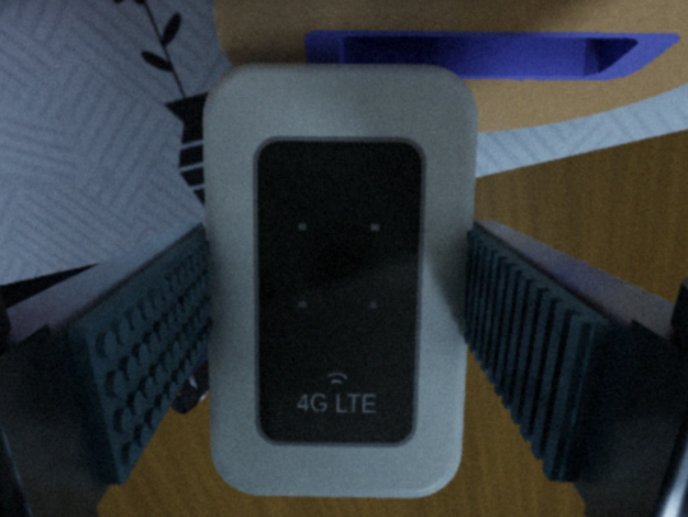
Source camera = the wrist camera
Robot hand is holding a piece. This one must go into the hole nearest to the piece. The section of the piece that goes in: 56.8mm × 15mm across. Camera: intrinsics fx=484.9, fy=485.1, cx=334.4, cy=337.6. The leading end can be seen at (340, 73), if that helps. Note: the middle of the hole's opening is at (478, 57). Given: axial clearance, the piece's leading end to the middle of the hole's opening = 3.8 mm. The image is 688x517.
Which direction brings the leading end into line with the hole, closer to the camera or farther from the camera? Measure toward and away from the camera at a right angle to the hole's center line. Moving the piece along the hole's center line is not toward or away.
farther

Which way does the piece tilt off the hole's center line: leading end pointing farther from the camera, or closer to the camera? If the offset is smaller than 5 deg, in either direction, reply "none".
none

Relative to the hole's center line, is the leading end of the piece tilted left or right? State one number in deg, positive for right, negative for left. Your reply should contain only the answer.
0
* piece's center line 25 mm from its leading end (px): (339, 194)
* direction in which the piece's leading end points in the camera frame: [0.01, -0.99, -0.13]
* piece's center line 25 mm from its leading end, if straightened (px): (338, 194)
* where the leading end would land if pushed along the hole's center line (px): (341, 54)
